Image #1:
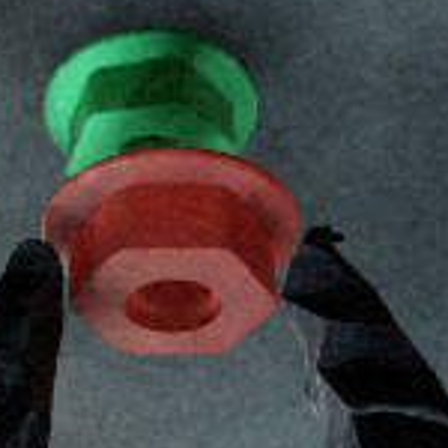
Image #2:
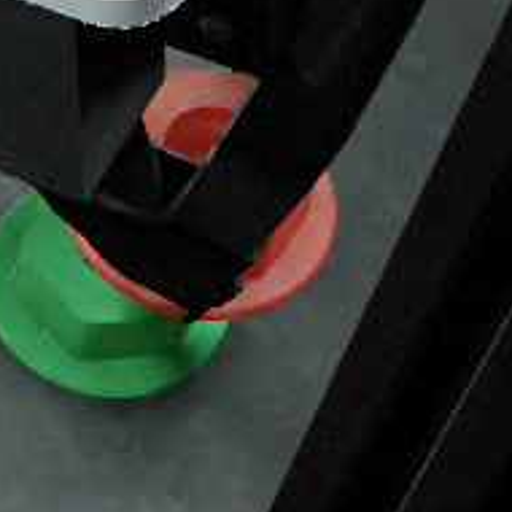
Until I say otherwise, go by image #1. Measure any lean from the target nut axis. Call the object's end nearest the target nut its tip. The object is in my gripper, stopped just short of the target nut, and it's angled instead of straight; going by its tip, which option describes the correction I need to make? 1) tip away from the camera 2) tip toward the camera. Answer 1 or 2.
1

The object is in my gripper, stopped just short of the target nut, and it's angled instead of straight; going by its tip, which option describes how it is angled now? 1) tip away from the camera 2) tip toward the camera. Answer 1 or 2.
2

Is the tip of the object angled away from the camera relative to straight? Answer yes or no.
no

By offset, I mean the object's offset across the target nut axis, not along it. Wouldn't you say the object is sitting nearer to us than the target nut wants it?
Yes

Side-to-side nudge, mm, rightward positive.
-2.5 mm

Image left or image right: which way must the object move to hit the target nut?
Image left

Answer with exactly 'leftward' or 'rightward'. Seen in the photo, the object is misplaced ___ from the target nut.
rightward
